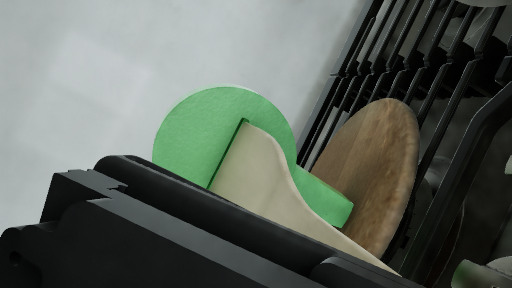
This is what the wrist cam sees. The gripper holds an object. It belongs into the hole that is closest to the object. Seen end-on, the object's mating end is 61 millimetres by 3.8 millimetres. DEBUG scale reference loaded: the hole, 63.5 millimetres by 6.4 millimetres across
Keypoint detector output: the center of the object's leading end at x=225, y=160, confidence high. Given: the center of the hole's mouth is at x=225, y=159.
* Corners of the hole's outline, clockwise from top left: x=242, y=116, x=250, y=120, x=209, y=201, x=201, y=197
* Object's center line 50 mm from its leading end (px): x=246, y=179
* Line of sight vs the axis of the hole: 13 degrees
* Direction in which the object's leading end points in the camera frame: [-0.31, -0.21, 0.93]
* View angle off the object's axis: 20 degrees
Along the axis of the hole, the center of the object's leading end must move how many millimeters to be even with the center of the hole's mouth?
Unclear when looking along the axis: about 0 to 23 mm. A side view would settle it.
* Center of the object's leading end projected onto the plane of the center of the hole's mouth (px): x=225, y=159
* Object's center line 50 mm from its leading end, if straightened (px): x=233, y=177
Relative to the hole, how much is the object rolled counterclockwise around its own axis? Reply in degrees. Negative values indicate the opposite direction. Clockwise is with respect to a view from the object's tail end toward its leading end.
-1
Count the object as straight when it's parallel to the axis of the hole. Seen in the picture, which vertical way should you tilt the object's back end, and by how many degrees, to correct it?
Up, 2°
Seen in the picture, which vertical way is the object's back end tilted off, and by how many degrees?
Down, 2°
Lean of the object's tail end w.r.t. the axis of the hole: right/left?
Right
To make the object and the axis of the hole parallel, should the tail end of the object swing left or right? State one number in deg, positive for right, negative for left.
-10
